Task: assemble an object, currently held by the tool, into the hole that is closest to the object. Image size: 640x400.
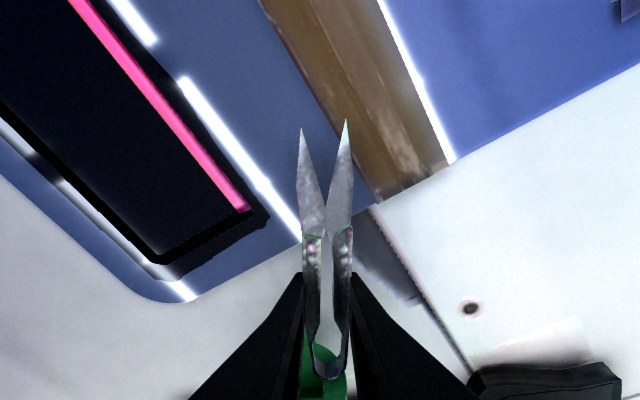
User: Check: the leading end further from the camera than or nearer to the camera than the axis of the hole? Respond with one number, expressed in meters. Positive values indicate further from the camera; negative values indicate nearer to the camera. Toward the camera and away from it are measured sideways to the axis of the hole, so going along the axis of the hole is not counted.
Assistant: -0.001
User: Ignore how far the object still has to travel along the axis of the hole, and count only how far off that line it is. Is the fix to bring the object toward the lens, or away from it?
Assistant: Away from the lens, 1 mm.
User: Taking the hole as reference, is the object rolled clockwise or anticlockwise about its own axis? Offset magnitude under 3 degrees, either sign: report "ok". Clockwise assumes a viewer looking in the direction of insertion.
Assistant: Anticlockwise
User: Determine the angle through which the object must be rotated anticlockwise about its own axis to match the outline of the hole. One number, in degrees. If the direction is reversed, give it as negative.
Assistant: -6
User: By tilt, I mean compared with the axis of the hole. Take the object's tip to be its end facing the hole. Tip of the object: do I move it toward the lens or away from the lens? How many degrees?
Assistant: Away from the lens, 4°
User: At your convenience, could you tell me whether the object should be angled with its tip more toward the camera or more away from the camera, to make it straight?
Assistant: Away
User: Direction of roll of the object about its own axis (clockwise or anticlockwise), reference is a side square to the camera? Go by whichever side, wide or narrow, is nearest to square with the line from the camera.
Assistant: Anticlockwise
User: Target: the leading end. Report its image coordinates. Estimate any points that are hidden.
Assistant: [328, 372]
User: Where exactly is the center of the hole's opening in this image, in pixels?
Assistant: [299, 382]
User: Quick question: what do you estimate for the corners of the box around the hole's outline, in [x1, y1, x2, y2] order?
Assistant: [273, 367, 323, 398]
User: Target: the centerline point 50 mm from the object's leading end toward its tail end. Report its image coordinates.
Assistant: [328, 279]
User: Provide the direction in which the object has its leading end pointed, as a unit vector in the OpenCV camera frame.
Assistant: [0.02, 0.95, 0.31]
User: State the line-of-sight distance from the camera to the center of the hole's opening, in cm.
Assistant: 14.9 cm
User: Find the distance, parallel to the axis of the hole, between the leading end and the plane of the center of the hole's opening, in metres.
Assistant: 0.008 m
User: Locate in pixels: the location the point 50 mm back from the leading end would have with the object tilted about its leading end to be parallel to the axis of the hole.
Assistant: [329, 285]
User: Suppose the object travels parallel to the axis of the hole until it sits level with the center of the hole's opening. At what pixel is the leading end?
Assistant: [328, 382]
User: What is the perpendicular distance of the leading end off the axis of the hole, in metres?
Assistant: 0.014 m
